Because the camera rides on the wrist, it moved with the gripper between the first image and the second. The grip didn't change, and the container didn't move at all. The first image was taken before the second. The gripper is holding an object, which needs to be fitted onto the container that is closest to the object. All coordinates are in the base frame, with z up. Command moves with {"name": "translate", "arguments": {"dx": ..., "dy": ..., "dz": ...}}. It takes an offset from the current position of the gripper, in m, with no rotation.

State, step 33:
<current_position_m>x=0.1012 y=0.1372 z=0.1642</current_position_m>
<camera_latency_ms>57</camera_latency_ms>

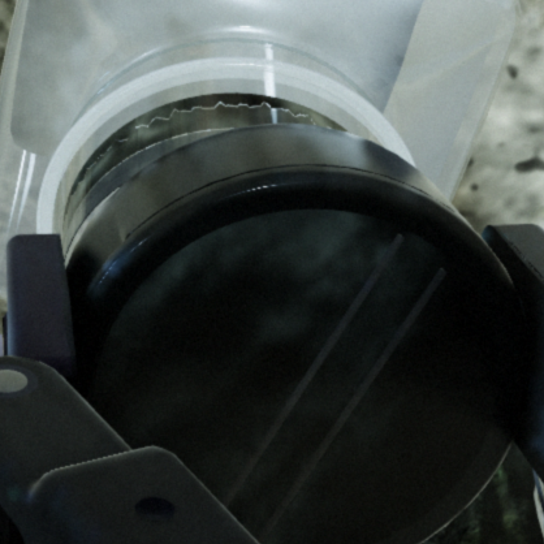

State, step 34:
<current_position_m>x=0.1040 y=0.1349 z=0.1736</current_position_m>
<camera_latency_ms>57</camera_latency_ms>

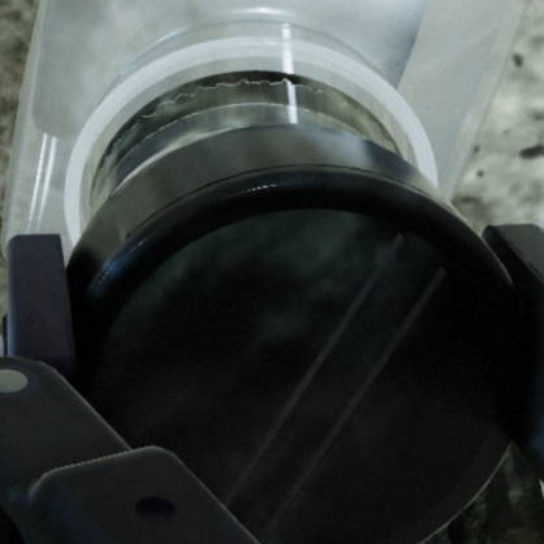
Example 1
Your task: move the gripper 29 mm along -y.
{"name": "translate", "arguments": {"dx": 0.0000, "dy": -0.0290, "dz": 0.0000}}

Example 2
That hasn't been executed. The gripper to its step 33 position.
{"name": "translate", "arguments": {"dx": -0.0028, "dy": 0.0023, "dz": -0.0094}}
